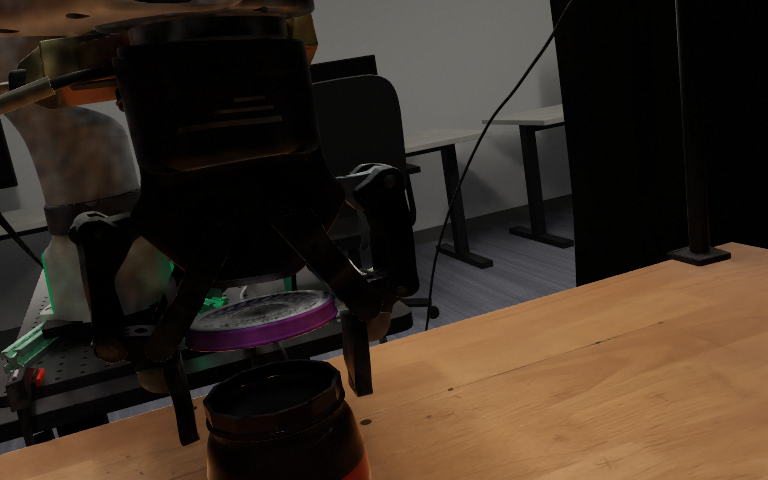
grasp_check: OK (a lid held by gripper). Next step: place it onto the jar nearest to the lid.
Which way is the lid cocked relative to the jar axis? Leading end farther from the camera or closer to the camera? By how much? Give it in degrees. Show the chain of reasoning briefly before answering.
Leading end at (262, 327)
10 mm back along its center line: (258, 305)
If it were straight, that would be at (258, 305)
The difference has a component of 0.5 px farther from the camera
At about 0.62 px/mm, that's 0.5 / 0.62 = 0.8 mm
Its tail end leans asin(0.8 / 10) = 5° that way, so its leading end points closer to the camera
So: closer, 5°

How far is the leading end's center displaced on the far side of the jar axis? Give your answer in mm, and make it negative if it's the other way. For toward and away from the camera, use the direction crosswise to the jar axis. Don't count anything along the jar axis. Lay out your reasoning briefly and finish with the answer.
Leading end at (262, 327), jar at (272, 386)
Gap along the axis ≈ 25.7 mm
Pushed straight on, it lands at (273, 381)
Its miss has a component of 4.5 px farther from the camera
Scale that way ≈ 0.84 px/mm
Offset = 4.5 / 0.84 = 5.4 mm
So: 5.4
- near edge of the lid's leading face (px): (266, 345)
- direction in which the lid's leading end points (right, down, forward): [0.17, 0.98, 0.14]
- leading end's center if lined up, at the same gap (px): (260, 331)
